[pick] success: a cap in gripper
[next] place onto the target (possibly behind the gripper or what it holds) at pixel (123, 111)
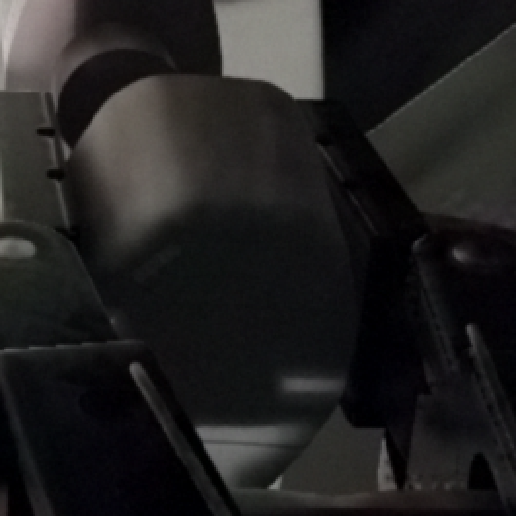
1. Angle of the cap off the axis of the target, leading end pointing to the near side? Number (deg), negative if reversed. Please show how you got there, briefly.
If it were straight, the cap would be seen about 27° from end-on
It's seen about 46° from end-on
Its back end leans 46 - 27 = 19° to the far side, so its leading end points to the near side
So: 19
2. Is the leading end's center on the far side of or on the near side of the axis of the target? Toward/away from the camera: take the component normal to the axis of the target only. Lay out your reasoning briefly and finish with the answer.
Leading end at (177, 228), target at (123, 111)
Gap along the axis ≈ 29.4 mm
Pushed straight on, it lands at (144, 134)
Its miss has a component of 28.1 px to the far side
Scale that way ≈ 6.92 px/mm
Offset = 28.1 / 6.92 = 4.1 mm
So: Far side
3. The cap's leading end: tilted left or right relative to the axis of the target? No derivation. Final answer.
Right
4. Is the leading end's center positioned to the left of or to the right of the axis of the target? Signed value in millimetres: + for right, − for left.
1.6
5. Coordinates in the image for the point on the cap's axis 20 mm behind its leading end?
(205, 369)
